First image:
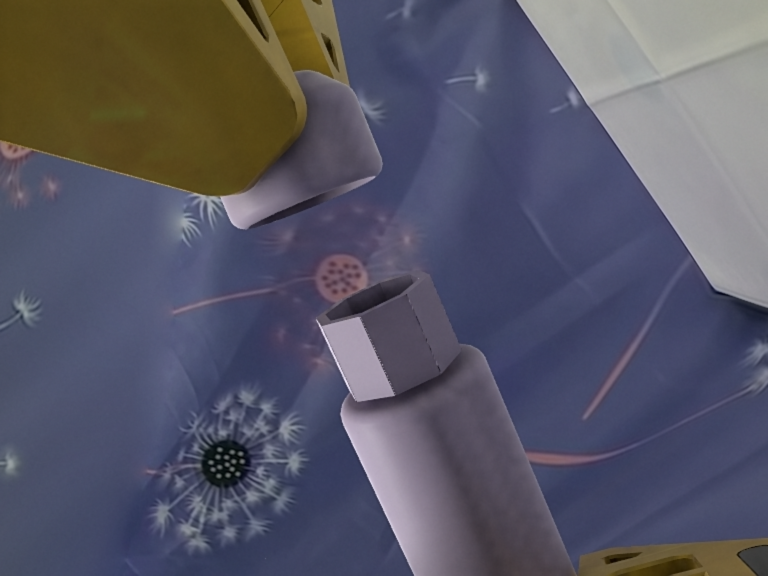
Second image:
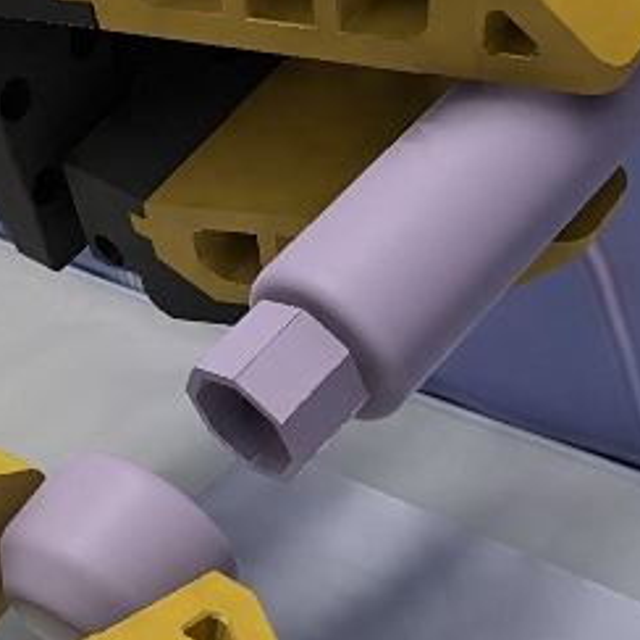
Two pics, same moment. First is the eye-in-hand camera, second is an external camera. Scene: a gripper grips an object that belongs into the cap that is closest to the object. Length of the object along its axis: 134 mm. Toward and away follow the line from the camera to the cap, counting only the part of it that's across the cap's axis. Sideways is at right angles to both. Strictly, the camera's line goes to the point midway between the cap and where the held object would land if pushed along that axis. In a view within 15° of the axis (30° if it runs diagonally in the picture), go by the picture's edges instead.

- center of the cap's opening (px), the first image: [311, 202]
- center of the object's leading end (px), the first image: [371, 296]
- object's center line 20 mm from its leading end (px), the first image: [428, 425]
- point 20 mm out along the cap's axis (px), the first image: [369, 340]
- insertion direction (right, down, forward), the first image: [-0.38, -0.92, -0.07]
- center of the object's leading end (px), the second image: [242, 427]
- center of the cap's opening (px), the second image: [157, 516]
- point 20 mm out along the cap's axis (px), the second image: [264, 377]
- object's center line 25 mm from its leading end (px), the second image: [382, 282]
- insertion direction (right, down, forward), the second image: [-0.54, 0.76, -0.38]
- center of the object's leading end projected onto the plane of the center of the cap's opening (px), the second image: [164, 530]
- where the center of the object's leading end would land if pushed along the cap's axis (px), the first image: [329, 194]
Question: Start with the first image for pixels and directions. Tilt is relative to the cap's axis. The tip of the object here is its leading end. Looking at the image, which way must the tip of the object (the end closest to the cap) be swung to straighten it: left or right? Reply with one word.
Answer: right
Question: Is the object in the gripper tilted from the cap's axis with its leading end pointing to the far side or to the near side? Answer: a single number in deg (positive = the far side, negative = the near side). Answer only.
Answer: -7
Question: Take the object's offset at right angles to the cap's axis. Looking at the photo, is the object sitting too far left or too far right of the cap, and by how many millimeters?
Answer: Too far right, 2.5 mm
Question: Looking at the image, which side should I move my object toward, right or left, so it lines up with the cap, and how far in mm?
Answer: Left, 2.5 mm
